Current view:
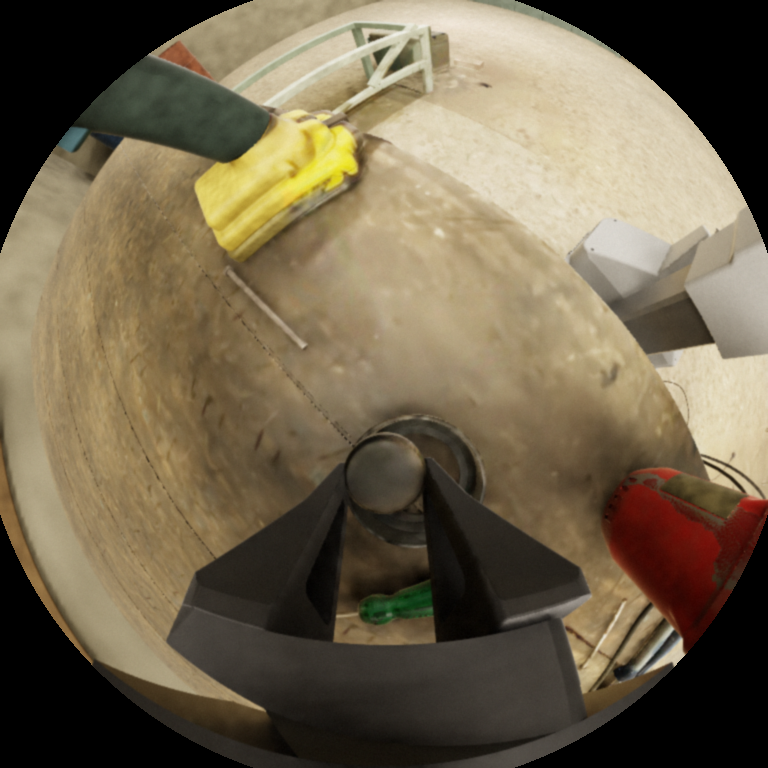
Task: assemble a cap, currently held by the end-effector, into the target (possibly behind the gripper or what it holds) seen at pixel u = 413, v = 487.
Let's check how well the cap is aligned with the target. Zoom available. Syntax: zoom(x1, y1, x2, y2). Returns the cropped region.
zoom(240, 310, 550, 620)
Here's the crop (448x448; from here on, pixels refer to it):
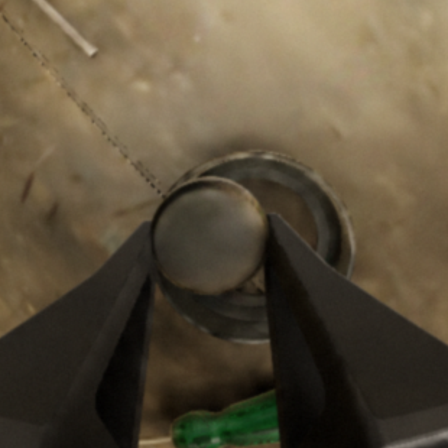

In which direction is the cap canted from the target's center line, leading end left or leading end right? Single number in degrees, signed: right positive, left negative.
-9

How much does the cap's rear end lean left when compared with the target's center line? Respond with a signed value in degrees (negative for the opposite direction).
-9

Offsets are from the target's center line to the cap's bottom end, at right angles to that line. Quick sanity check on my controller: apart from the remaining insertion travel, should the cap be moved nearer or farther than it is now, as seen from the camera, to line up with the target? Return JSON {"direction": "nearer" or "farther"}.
{"direction": "farther"}

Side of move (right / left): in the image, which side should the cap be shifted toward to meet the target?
Right

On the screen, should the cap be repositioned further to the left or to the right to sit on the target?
It should be repositioned further to the right.

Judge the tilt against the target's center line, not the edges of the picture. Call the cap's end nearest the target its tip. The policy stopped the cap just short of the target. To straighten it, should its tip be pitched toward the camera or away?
Its tip should be pitched toward the camera.

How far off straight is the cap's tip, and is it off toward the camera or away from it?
4°, away from the camera

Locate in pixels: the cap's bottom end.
(210, 231)

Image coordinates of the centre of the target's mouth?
(250, 256)

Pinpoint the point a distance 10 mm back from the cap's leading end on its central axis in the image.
(209, 241)

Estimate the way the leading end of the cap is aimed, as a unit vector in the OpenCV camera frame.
[0.01, 0.04, 1.00]

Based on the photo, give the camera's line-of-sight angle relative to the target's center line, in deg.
20°

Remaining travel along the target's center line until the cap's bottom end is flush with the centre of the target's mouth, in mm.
4.9 mm

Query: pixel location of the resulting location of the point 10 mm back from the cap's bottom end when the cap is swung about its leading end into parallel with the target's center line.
(203, 241)

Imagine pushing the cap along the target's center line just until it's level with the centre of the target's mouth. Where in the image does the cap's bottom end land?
(212, 226)

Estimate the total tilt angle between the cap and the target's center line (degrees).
10°
